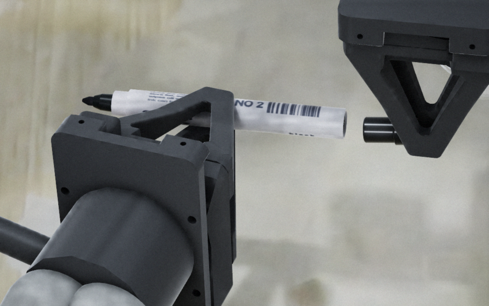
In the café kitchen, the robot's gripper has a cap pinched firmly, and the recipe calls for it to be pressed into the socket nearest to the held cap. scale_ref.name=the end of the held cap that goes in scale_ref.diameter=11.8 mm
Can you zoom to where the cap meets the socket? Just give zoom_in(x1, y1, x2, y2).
zoom_in(320, 80, 420, 180)
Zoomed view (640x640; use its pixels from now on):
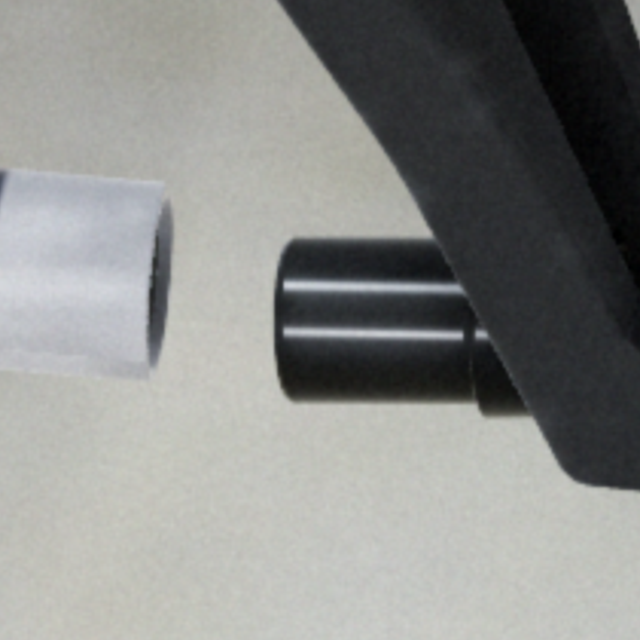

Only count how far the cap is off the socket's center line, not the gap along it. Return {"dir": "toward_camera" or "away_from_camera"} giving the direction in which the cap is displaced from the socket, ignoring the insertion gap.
{"dir": "away_from_camera"}

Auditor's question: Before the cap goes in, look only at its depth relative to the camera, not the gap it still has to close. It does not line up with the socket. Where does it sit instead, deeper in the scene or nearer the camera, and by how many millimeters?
Deeper in the scene, 3.8 mm

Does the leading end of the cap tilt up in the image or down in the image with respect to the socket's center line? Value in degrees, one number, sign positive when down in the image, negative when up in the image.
5.1

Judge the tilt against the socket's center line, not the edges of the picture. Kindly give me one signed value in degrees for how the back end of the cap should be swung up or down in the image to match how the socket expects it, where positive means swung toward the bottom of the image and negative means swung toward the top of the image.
+5.1°
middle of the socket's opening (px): (160, 283)
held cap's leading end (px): (286, 320)
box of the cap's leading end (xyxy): [271, 236, 300, 403]
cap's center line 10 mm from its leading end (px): (426, 320)
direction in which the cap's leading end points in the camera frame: [-0.97, 0.00, 0.24]
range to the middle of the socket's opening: 84.3 cm
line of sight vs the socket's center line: 83.4 deg
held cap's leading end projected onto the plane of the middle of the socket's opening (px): (164, 309)
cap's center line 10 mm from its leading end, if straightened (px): (427, 333)
